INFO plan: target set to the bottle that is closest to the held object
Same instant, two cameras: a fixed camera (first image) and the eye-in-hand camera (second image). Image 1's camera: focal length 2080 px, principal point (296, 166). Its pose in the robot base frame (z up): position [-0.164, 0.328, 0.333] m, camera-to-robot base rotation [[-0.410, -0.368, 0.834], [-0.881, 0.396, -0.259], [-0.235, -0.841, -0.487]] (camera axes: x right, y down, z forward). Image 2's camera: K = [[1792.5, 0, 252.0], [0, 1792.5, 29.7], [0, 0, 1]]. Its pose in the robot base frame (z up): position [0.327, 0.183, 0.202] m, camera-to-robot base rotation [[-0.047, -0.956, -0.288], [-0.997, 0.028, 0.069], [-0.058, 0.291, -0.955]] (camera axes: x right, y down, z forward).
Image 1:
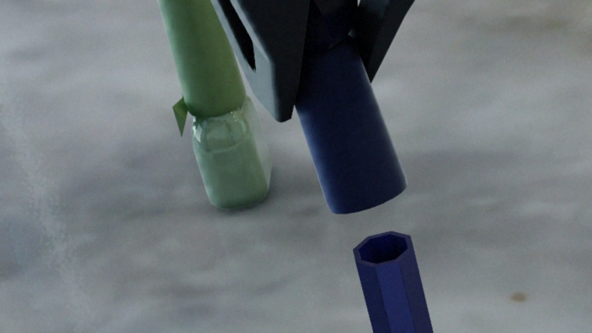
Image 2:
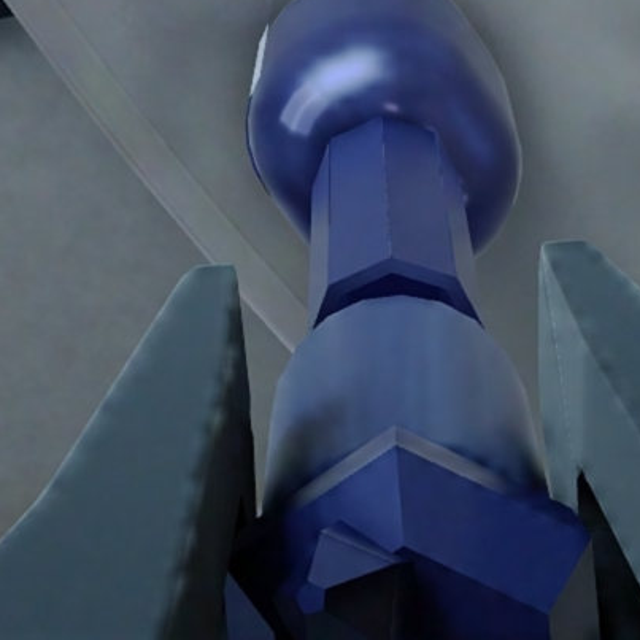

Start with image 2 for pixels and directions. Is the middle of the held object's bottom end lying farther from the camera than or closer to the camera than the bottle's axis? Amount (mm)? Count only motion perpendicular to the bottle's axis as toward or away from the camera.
Closer, 0.5 mm
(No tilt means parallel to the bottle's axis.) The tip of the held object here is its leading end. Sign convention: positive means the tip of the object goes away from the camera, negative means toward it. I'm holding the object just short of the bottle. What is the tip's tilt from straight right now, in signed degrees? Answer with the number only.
14
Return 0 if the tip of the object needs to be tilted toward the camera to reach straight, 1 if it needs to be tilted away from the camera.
0
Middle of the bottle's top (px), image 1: (382, 248)
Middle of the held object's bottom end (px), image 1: (368, 196)
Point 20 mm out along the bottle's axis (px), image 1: (365, 181)
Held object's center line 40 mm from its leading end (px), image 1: (315, 47)
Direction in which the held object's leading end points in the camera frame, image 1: [0.33, 0.91, 0.26]
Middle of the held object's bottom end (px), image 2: (399, 419)
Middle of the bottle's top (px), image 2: (396, 339)
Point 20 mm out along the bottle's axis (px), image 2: (401, 455)
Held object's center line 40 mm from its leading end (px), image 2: (410, 595)
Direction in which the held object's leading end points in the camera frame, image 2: [0.07, -0.04, 1.00]
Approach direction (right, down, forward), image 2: [0.06, -0.29, 0.96]
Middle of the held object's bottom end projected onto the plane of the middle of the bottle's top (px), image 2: (396, 333)
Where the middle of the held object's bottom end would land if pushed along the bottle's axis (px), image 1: (381, 247)
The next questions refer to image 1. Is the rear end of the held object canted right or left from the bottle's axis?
Left
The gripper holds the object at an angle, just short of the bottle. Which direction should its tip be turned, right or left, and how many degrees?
Left, 5 degrees
